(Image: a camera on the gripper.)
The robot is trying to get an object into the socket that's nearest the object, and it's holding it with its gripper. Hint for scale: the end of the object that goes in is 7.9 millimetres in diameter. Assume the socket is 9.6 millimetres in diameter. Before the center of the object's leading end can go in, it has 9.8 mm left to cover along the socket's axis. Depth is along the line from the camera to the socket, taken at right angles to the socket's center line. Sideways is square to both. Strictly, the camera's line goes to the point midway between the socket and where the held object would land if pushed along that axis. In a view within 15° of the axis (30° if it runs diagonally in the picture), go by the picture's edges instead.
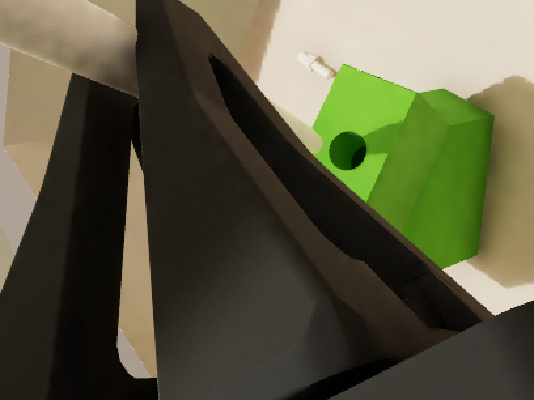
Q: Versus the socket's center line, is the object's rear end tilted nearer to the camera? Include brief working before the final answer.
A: If it were straight, the object would be seen about 26° from end-on
It's seen about 28° from end-on
Its rear end leans 28 - 26 = 2° further from the camera, so its leading end points nearer to the camera
=> no
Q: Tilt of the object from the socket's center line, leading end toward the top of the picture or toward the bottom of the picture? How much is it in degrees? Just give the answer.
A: up, 2 deg
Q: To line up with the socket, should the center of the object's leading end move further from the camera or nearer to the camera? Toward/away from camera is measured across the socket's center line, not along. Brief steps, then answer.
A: Leading end at (314, 144), socket at (347, 150)
Gap along the axis ≈ 9.8 mm
Pushed straight in, it lands at (329, 152)
Its miss has a component of 14.6 px further from the camera
Scale that way ≈ 3.79 px/mm
Offset = 14.6 / 3.79 = 3.9 mm
=> nearer
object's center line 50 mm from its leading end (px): (190, 88)
